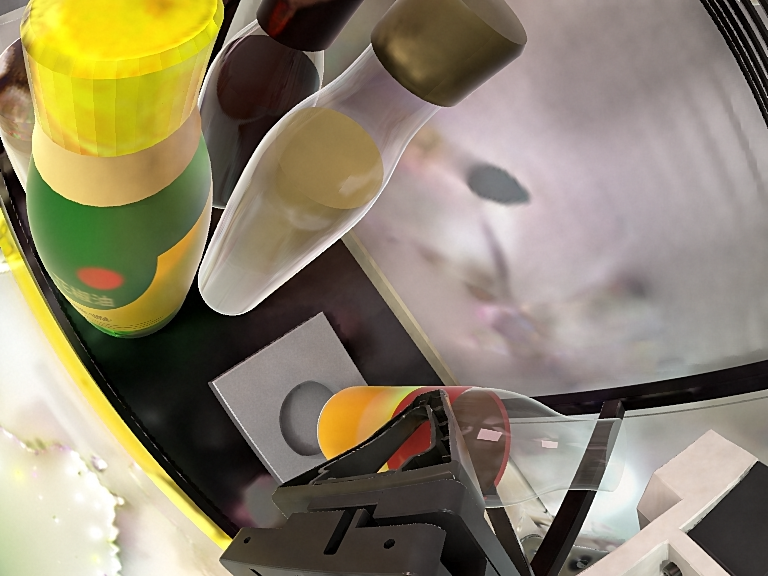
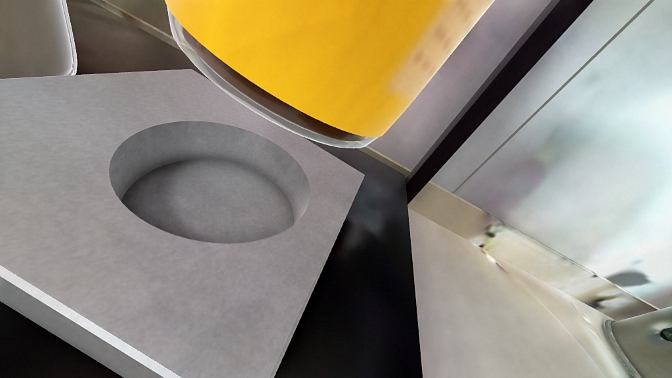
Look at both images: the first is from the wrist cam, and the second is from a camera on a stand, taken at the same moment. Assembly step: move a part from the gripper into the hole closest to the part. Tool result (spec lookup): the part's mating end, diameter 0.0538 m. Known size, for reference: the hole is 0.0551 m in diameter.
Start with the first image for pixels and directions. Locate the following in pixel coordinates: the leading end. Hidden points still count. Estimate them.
[351, 428]
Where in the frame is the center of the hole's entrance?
[318, 419]
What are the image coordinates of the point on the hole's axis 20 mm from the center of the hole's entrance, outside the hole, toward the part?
[330, 420]
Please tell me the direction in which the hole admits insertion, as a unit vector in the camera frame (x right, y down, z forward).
[-0.55, 0.25, 0.80]
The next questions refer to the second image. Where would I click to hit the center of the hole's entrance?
[229, 169]
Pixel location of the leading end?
[289, 86]
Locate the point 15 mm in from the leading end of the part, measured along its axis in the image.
[318, 26]
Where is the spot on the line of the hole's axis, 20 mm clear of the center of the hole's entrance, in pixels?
[241, 114]
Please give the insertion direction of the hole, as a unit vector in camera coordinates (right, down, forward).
[-0.43, 0.71, 0.56]
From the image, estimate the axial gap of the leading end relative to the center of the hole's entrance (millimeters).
31.9 mm
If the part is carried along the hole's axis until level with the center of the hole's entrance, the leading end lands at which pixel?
[259, 178]
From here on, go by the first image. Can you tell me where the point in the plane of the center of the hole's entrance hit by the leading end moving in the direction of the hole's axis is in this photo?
[329, 425]
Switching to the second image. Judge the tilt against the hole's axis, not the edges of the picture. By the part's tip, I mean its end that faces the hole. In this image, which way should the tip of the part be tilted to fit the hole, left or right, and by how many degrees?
Right, 7.0 degrees
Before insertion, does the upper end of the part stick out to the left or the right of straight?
right
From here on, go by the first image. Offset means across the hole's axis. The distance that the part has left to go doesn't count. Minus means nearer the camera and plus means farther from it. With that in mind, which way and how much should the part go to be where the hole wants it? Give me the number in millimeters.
-8.9 mm
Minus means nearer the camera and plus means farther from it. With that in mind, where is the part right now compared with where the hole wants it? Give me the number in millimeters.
+8.9 mm
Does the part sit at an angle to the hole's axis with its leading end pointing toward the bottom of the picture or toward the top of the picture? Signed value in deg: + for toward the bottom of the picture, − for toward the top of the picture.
-2.2
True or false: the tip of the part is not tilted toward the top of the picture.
False
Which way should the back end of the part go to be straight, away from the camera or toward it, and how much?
Toward the camera, 6.6 degrees.
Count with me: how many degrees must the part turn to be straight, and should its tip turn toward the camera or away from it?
6.6 degrees, away from the camera.
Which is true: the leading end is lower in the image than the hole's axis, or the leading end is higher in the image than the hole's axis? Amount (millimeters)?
Lower, 3.3 mm
